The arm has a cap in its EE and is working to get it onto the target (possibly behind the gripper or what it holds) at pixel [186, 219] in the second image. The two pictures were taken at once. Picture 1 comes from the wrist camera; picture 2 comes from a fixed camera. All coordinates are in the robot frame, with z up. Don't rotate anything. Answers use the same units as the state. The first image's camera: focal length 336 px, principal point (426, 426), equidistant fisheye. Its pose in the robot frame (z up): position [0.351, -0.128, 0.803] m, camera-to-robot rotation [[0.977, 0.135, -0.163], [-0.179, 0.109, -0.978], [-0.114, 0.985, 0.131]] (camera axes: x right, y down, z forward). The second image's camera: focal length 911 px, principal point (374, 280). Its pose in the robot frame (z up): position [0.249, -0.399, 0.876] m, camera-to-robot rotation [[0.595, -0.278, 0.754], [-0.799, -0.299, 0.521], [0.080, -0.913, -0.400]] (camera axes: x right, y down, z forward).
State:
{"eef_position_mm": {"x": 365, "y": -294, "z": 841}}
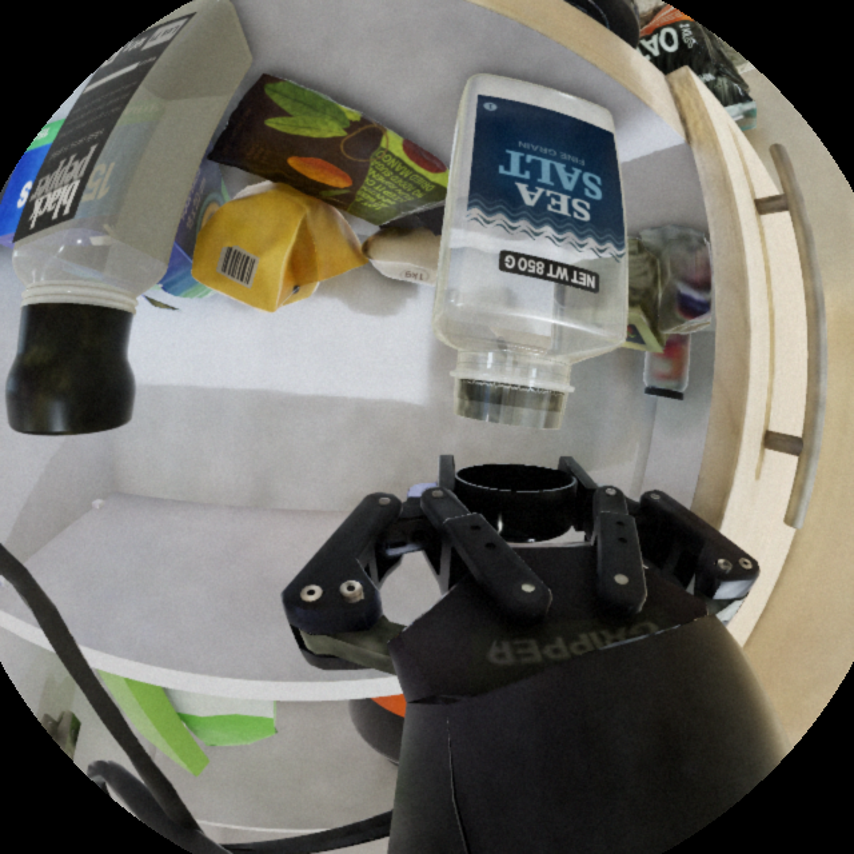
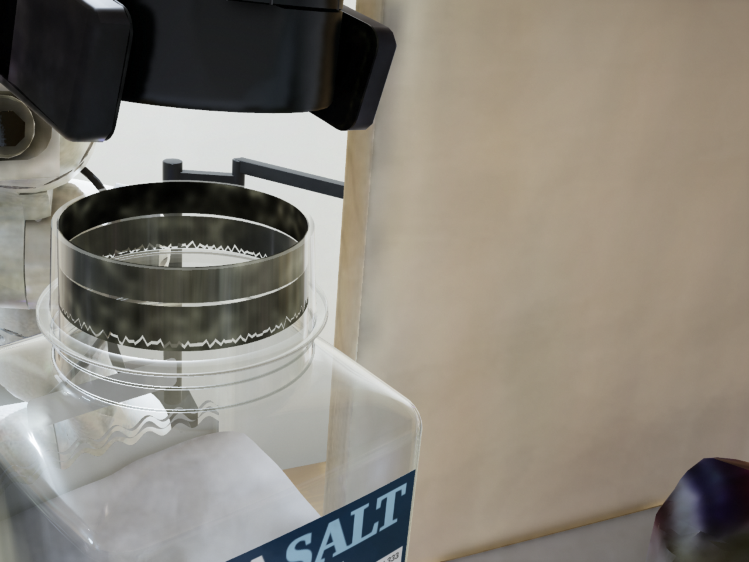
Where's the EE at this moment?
{"x": 365, "y": -294, "z": 841}
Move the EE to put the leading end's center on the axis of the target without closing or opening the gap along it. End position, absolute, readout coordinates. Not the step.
{"x": 358, "y": -301, "z": 841}
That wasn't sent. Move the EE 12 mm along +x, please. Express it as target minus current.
{"x": 12, "y": 0, "z": 0}
